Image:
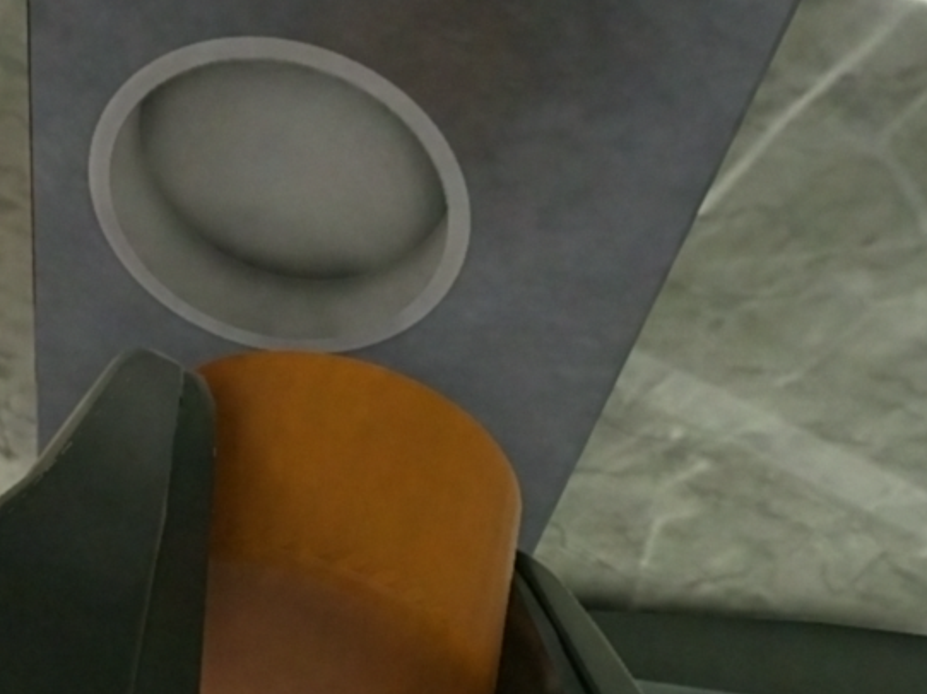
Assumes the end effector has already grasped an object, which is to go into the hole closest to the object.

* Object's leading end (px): (327,485)
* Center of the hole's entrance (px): (275,212)
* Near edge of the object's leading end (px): (372,364)
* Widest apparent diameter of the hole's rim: 348 px
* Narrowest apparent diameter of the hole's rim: 270 px
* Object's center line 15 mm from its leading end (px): (278,667)
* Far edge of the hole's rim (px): (246,331)
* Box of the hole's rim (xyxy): [109, 57, 448, 339]
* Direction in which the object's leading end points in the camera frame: [0.22, -0.68, 0.69]
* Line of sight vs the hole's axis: 39 deg
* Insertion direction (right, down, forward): [0.18, -0.66, 0.73]
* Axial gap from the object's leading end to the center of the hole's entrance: 27.3 mm
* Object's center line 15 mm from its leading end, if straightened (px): (286,664)
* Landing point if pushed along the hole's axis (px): (381,255)
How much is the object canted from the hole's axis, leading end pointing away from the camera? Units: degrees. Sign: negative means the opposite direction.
-3
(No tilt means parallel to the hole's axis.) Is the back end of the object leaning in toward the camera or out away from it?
away
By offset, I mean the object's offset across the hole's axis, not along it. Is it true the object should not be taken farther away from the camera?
Yes
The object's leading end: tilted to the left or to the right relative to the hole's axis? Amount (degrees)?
Right, 2 deg
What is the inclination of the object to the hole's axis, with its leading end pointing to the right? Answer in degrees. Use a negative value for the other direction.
2
